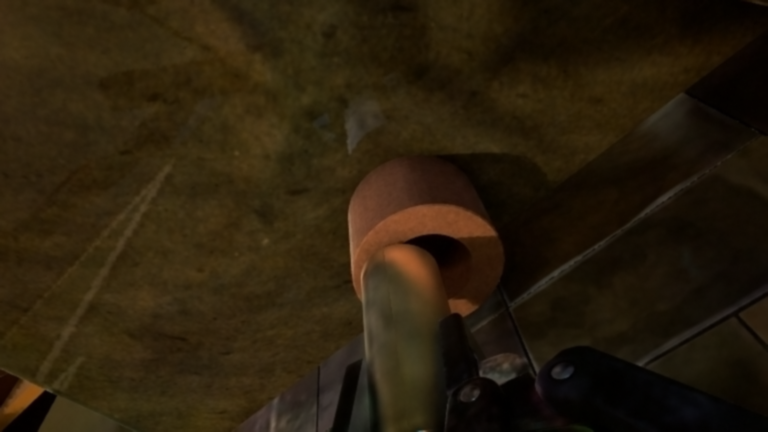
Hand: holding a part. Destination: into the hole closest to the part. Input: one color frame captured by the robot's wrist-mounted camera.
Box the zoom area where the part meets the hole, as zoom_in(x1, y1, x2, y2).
zoom_in(200, 92, 540, 432)
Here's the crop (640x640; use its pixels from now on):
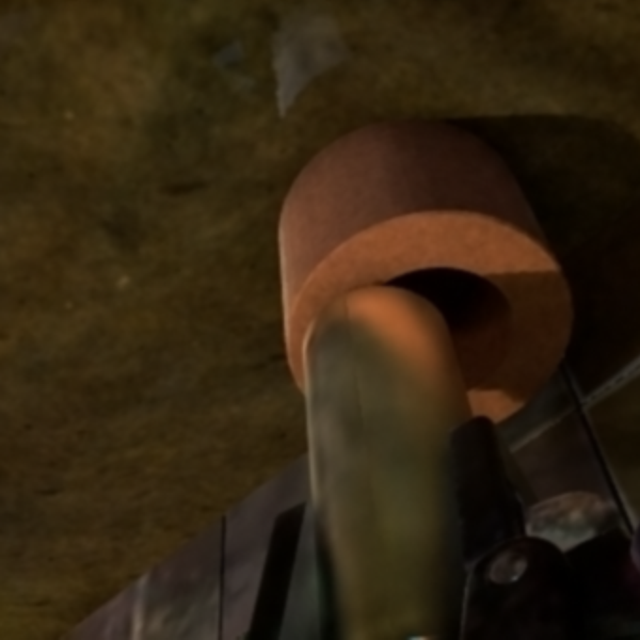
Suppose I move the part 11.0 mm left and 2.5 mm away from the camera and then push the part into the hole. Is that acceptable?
No. That move goes the wrong way. Shift the part 11.0 mm right and 2.5 mm away from the camera. Then slide it straight in.
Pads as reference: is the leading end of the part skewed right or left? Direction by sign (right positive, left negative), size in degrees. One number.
0
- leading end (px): x=376, y=345
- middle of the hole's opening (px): x=431, y=337
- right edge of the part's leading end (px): x=448, y=328
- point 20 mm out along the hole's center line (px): x=450, y=404
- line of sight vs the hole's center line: 39°
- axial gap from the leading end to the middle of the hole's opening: 1.4 mm
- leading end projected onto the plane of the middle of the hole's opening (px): x=375, y=340
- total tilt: 2°
